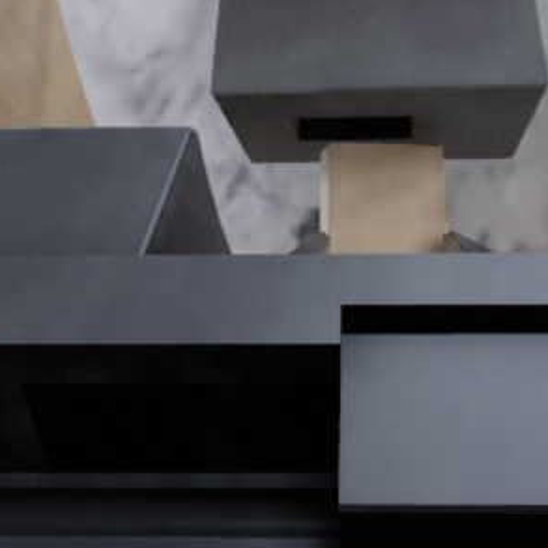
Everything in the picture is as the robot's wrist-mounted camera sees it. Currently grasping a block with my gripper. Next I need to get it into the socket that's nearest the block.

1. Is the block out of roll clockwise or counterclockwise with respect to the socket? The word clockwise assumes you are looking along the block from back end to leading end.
Clockwise
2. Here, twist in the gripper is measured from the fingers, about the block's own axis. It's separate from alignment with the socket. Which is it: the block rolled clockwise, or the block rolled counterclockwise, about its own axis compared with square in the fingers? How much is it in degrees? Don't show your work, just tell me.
10.4 degrees clockwise
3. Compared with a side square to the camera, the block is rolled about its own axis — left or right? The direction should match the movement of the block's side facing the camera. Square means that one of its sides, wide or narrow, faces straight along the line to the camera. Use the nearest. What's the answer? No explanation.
Right
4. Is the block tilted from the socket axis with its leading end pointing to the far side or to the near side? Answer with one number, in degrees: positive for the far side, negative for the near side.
-8.1
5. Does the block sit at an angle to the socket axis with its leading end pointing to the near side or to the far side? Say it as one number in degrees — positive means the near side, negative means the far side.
8.1
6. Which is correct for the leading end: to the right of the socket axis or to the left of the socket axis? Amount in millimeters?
6 mm right
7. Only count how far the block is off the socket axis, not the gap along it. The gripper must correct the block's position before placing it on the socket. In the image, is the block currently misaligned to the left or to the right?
To the right
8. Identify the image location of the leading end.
[380, 148]
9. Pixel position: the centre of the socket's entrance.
[353, 129]
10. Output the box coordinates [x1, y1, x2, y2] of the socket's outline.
[290, 115, 413, 141]
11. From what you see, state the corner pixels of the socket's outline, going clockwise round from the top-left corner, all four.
[290, 118], [413, 115], [411, 138], [298, 141]
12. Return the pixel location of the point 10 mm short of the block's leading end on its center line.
[381, 197]
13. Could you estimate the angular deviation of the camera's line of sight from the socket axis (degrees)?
72.6
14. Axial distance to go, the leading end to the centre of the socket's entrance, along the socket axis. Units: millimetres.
4 mm
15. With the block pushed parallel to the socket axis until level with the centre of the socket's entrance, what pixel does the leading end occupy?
[379, 129]
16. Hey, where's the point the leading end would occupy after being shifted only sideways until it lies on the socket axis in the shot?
[353, 148]
